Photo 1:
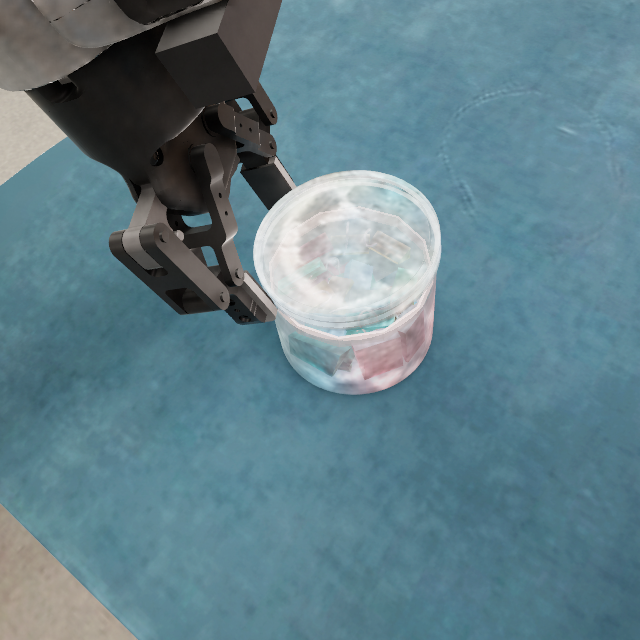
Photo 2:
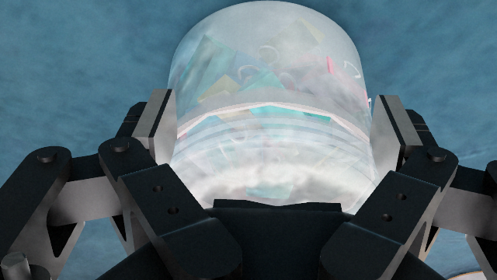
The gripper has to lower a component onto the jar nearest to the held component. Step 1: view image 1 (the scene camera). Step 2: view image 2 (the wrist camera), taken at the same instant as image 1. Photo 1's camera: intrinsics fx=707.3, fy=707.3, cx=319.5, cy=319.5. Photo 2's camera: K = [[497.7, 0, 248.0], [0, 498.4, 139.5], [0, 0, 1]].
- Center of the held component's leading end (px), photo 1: (347, 252)
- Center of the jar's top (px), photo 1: (349, 268)
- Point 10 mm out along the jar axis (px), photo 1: (348, 257)
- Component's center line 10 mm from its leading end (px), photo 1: (345, 241)
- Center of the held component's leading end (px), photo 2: (270, 202)
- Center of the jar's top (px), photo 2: (266, 178)
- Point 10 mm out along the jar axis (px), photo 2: (266, 197)
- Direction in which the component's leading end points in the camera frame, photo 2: [0.03, -0.71, 0.70]
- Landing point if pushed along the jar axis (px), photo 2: (269, 177)
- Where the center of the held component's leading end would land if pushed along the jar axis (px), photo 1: (349, 266)
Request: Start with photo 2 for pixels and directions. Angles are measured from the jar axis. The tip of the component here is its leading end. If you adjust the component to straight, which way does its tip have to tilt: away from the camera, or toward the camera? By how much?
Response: Toward the camera, 4 degrees
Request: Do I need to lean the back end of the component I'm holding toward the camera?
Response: No.
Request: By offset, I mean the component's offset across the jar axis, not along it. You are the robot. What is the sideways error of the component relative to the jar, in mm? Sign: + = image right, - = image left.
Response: +1 mm
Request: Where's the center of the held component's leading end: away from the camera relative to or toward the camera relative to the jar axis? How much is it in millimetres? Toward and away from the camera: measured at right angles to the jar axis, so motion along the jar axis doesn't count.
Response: 0 mm
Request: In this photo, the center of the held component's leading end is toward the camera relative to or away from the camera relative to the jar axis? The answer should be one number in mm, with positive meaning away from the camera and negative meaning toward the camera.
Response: 0
